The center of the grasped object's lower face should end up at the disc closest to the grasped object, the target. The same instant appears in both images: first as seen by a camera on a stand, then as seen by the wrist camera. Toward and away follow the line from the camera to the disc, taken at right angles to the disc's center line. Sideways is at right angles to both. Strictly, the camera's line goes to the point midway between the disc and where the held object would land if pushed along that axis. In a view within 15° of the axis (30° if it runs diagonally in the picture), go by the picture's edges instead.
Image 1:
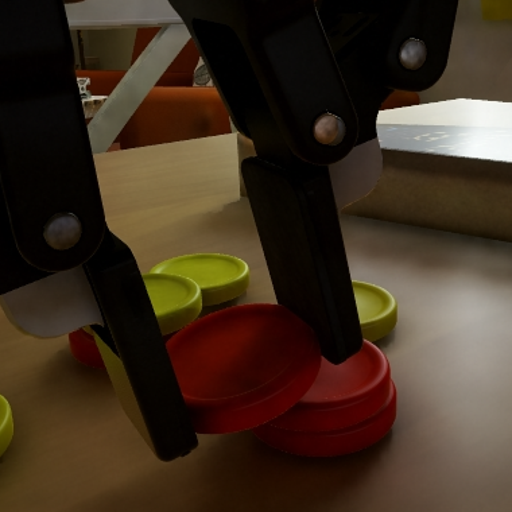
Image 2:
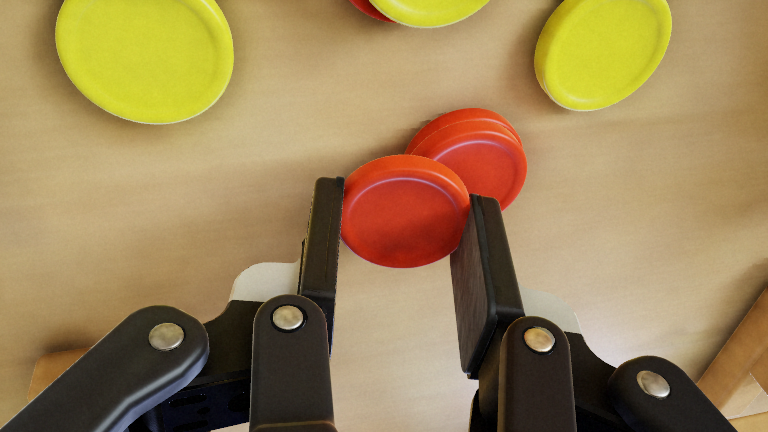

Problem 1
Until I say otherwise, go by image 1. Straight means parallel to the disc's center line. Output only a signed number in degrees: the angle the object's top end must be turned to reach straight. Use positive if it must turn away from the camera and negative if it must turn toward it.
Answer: 7.2
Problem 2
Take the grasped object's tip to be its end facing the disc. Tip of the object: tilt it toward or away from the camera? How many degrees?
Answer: Toward, 7.2°
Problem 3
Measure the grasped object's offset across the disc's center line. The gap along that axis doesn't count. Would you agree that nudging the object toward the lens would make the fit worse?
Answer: Yes
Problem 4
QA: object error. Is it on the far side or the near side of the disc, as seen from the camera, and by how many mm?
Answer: Near side, 10.5 mm
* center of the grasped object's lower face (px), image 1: [239, 374]
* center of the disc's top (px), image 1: [311, 362]
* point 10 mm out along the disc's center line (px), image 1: [310, 317]
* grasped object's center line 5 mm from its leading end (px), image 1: [232, 352]
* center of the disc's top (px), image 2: [467, 185]
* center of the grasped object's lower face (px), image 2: [402, 207]
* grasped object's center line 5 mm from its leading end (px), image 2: [402, 221]
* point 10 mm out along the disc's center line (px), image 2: [481, 211]
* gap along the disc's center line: 4.2 mm
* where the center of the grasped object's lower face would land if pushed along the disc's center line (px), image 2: [398, 196]
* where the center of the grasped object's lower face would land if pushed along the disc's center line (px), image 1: [240, 394]
